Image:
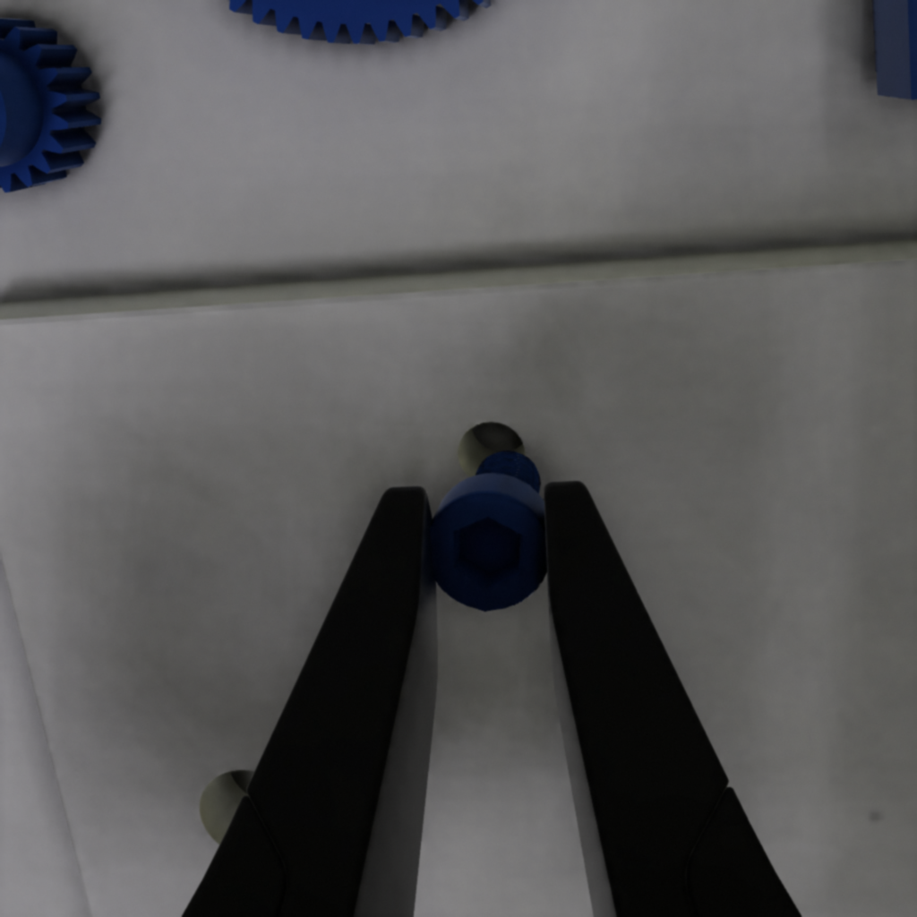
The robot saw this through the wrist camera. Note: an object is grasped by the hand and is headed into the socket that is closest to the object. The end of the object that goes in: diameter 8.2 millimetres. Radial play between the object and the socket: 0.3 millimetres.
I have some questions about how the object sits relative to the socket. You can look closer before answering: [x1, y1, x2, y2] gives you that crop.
[360, 380, 650, 670]
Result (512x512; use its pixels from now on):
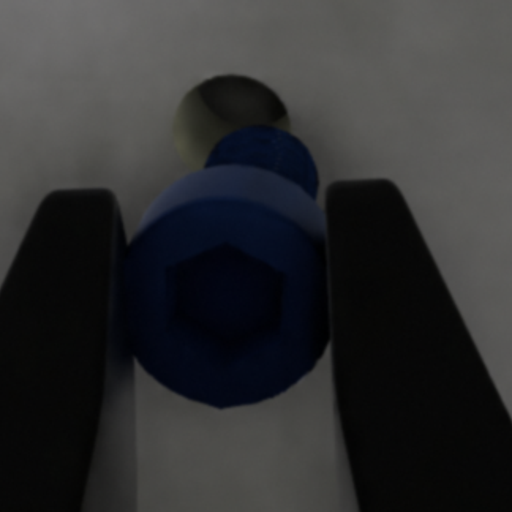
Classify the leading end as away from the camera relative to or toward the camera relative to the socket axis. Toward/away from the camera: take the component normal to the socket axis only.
toward
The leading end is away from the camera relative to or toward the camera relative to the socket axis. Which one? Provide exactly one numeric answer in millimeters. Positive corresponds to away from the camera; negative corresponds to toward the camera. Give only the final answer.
-1
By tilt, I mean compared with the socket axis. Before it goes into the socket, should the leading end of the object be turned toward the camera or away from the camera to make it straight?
toward
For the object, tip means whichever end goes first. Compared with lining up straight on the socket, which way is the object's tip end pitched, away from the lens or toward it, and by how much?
Away from the lens, 5.9°
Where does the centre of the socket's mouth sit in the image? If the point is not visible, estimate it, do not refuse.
[232, 132]
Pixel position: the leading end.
[260, 179]
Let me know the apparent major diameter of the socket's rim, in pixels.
118 px
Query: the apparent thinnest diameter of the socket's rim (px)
109 px
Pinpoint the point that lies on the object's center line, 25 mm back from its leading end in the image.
[228, 289]
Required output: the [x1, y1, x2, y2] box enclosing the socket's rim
[174, 76, 290, 186]
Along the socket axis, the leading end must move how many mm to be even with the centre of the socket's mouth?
10 mm
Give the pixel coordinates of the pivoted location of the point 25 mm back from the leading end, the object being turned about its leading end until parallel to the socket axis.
[224, 329]
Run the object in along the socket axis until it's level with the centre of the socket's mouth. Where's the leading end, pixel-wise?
[272, 133]
